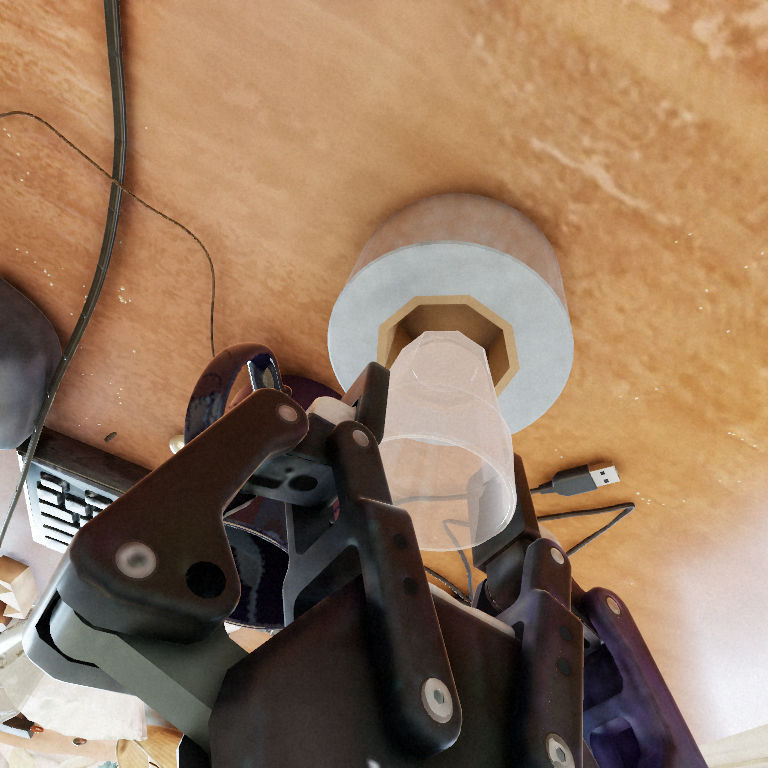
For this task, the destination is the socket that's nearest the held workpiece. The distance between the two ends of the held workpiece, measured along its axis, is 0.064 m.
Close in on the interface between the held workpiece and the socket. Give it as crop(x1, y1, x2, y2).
crop(330, 290, 610, 570)
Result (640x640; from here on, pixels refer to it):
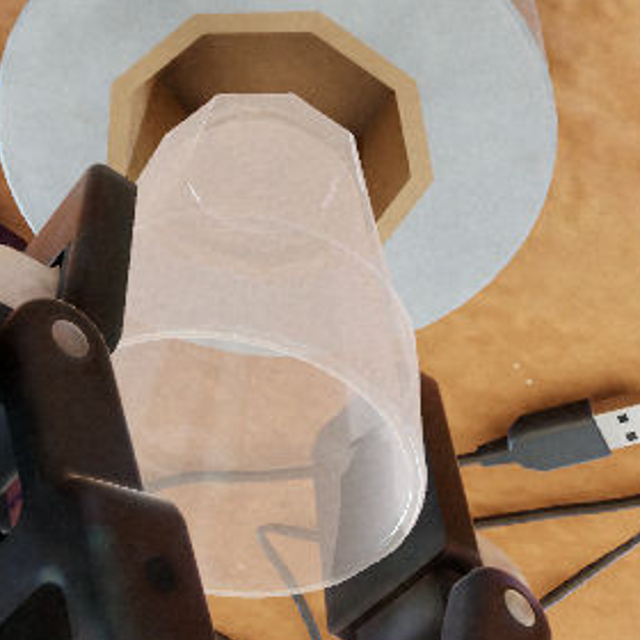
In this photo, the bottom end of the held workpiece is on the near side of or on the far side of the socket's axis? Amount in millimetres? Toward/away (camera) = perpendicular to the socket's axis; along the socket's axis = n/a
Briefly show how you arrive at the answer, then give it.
Leading end at (260, 173), socket at (263, 154)
Gap along the axis ≈ 2.6 mm
Pushed straight in, it lands at (262, 164)
Its miss has a component of 9.6 px to the far side
Scale that way ≈ 4.99 px/mm
Offset = 9.6 / 4.99 = 1.9 mm
Answer: Far side, 1.9 mm
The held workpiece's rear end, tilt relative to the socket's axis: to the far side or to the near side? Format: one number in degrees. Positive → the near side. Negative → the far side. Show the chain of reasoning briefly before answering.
Leading end at (260, 173)
50 mm back along its center line: (228, 396)
If it were straight, that would be at (228, 389)
The difference has a component of 7.1 px to the far side
At about 5.33 px/mm, that's 7.1 / 5.33 = 1.3 mm
Its rear end leans asin(1.3 / 50) = 1° that way, so its leading end points to the near side
Answer: -1
